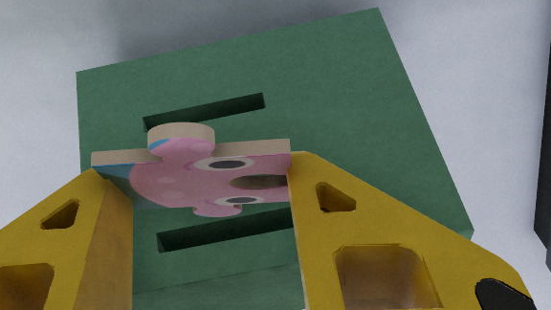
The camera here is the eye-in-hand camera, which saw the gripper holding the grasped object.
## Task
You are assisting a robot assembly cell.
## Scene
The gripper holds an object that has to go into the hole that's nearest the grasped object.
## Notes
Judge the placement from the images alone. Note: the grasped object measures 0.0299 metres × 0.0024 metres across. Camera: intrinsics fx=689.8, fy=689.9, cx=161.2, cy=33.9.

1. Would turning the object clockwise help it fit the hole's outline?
No.
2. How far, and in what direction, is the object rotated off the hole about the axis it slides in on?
9 degrees clockwise
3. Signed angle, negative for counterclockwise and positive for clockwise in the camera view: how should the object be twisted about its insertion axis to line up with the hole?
-9°
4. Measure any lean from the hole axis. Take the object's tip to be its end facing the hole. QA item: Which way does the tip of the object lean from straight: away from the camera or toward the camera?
The tip leans 11° away from the camera.
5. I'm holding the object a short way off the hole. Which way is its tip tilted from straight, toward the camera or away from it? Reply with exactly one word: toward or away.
away
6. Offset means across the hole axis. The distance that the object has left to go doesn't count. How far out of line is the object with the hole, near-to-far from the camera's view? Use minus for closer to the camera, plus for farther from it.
-6.5 mm
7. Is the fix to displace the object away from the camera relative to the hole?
Yes
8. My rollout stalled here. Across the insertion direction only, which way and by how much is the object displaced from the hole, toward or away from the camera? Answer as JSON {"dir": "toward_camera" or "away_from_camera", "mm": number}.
{"dir": "toward_camera", "mm": 6.5}
